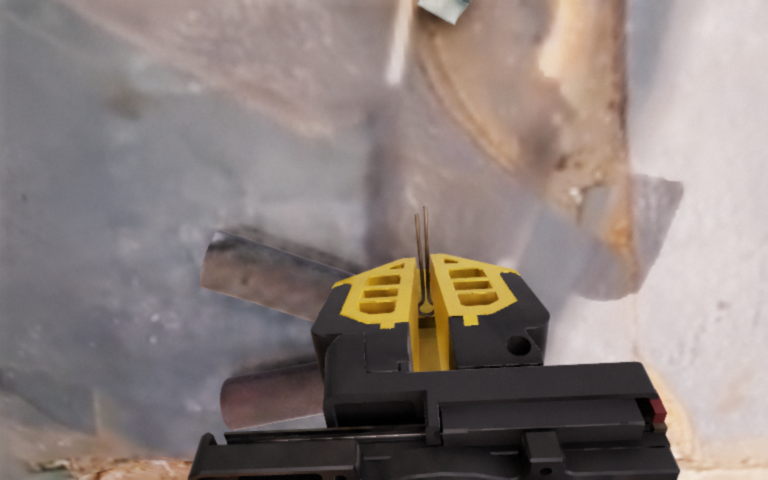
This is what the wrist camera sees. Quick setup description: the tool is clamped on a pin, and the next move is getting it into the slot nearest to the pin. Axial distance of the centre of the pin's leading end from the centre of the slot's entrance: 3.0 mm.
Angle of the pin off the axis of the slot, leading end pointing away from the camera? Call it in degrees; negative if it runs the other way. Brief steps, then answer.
Leading end at (427, 316)
30 mm back along its center line: (423, 252)
If it were straight, that would be at (424, 260)
The difference has a component of 8.9 px away from the camera
At about 1.93 px/mm, that's 8.9 / 1.93 = 4.6 mm
Its tail end leans asin(4.6 / 30) = 9° that way, so its leading end points toward the camera
So: -9
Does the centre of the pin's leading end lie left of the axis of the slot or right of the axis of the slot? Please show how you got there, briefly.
Leading end at (427, 316), slot at (432, 322)
Gap along the axis ≈ 3.0 mm
Pushed straight in, it lands at (427, 321)
Its miss has a component of 4.5 px left
Scale that way ≈ 2.56 px/mm
Offset = 4.5 / 2.56 = 1.8 mm
So: Left
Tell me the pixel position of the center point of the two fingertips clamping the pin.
(424, 271)
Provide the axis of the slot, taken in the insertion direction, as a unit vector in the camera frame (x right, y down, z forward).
[0.09, 0.75, 0.66]
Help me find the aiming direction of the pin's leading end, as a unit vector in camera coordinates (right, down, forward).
[0.09, 0.84, 0.54]
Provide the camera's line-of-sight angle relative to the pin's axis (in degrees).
49°
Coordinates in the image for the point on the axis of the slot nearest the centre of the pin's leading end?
(431, 317)
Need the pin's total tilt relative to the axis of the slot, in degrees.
9°
